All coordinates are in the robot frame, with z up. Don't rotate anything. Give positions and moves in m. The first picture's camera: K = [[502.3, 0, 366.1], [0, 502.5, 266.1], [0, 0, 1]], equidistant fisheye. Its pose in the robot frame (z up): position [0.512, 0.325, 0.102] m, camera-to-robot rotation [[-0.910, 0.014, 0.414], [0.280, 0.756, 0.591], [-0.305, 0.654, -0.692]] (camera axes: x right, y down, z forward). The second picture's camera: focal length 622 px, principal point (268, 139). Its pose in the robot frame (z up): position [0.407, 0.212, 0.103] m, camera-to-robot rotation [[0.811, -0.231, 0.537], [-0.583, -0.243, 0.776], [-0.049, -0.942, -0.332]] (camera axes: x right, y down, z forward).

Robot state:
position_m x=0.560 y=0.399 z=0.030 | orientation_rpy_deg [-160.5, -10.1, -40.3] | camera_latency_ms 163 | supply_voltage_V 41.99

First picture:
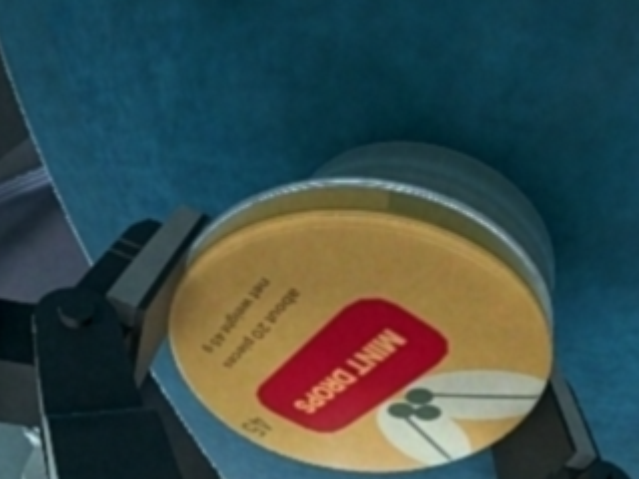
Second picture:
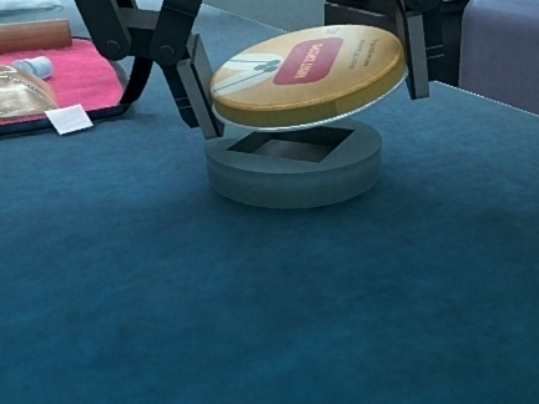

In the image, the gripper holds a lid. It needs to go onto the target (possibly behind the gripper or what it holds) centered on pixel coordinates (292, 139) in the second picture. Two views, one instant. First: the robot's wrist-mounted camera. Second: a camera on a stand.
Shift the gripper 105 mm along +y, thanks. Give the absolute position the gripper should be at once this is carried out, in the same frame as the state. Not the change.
x=0.560 y=0.504 z=0.030
